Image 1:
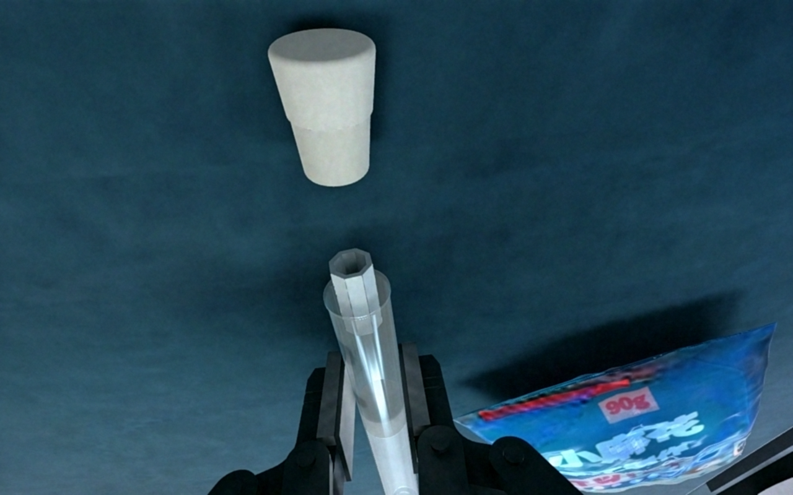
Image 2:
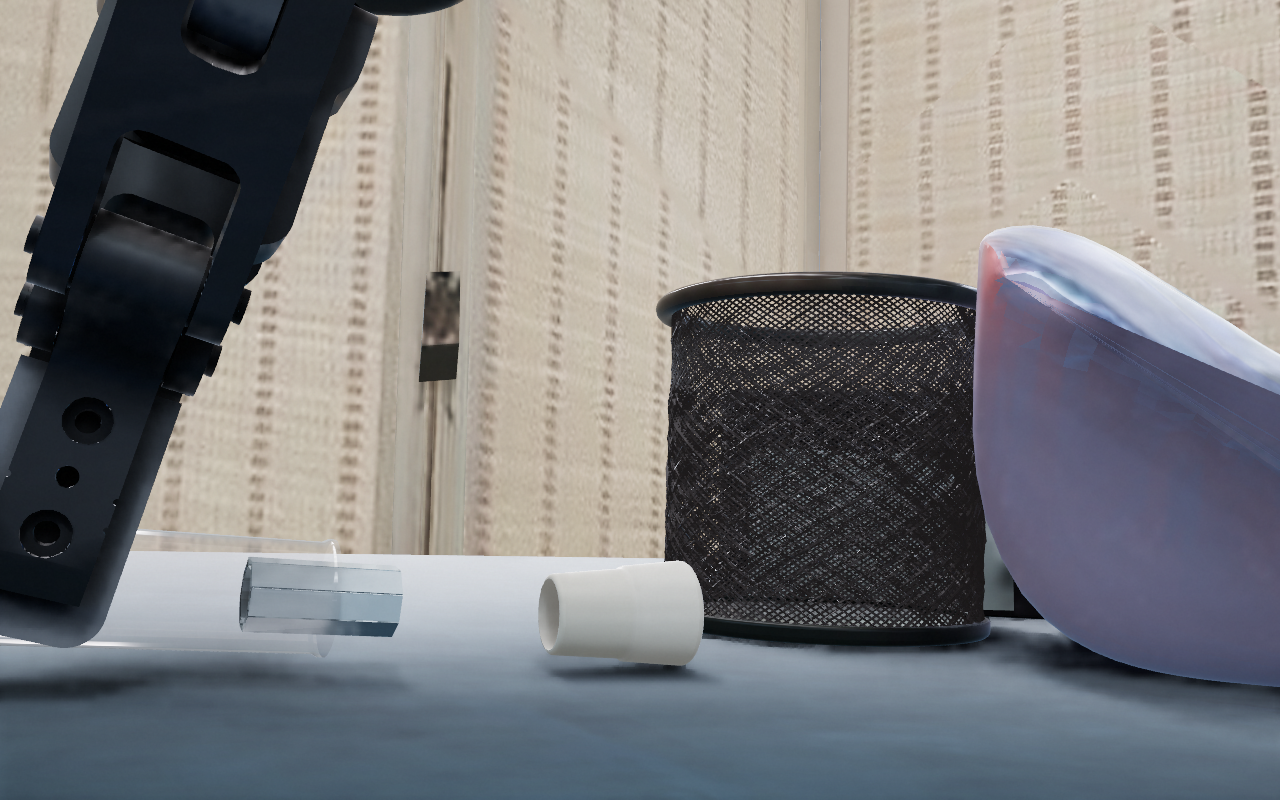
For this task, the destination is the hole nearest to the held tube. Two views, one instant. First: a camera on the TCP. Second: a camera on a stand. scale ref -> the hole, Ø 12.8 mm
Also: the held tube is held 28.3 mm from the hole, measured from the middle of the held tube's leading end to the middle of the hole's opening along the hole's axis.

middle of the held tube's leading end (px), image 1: (350,263)
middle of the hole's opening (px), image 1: (337,169)
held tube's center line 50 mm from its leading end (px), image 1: (373,366)
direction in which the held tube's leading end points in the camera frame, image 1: [-0.09, -0.75, -0.65]
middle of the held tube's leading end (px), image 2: (393,601)
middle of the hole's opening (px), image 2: (548,614)
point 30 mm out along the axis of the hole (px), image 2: (382,615)
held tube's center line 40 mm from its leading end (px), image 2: (141,588)
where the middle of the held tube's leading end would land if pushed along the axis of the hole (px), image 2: (550,600)
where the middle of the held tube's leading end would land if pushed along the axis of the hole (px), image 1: (339,175)
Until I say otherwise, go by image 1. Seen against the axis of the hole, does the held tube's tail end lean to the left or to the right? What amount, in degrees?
right, 4°
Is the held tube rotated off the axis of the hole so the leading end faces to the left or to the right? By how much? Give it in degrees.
left, 4°
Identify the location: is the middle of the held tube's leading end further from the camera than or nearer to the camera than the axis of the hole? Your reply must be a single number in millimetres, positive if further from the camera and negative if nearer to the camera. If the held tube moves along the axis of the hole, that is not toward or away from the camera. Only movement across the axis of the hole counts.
-3
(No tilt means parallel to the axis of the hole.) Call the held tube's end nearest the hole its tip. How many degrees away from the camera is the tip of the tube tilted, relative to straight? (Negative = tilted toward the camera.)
4°
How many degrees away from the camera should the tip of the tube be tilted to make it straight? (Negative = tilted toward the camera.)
-4°
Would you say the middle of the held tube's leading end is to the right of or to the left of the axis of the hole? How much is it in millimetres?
0 mm
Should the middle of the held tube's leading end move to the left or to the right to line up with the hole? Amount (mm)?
0 mm
